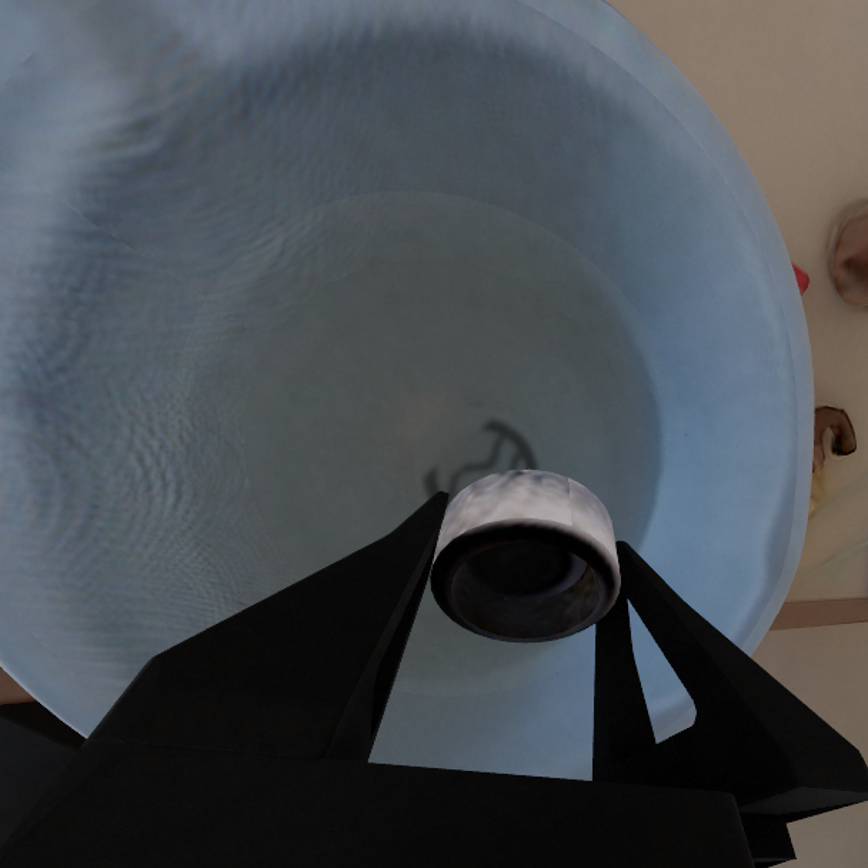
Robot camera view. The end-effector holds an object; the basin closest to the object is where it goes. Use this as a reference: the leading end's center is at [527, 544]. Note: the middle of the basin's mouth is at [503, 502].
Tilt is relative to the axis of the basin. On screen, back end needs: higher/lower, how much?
Higher, 26°
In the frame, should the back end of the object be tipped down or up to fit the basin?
up
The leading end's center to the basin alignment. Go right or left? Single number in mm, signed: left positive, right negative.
3.4
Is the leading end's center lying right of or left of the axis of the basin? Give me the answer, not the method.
Right
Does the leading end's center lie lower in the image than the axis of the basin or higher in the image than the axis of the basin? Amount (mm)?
Lower, 10.3 mm
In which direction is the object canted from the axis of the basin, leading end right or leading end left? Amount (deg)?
Right, 15°
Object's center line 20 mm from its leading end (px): [526, 591]
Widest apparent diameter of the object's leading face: 173 px
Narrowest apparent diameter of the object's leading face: 128 px
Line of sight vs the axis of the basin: 15°
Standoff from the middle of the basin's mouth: 20.4 mm
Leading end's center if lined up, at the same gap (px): [516, 513]
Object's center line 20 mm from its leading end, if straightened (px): [546, 563]
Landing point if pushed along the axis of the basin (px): [513, 529]
